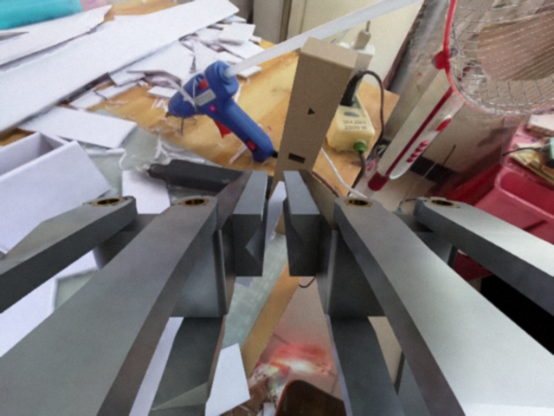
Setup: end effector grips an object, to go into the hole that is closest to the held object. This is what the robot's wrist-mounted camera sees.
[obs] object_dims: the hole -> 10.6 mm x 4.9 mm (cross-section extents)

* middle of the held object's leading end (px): (285, 184)
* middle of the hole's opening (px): (296, 158)
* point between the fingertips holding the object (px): (275, 190)
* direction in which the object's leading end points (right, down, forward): [0.30, -0.68, 0.66]
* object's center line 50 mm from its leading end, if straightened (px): (256, 260)
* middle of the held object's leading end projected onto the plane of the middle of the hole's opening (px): (293, 162)

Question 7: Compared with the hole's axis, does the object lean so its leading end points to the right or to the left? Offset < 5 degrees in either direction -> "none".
none

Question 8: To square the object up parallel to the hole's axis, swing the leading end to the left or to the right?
left

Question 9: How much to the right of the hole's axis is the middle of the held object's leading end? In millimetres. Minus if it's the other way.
-0.6

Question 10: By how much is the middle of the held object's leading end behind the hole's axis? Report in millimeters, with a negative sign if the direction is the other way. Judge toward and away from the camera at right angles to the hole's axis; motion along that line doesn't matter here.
4.3

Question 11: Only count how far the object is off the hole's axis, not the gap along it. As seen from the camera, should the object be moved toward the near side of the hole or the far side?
near

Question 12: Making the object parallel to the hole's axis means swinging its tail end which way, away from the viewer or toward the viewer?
away

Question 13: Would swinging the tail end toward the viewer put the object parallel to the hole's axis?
no
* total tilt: 8 degrees
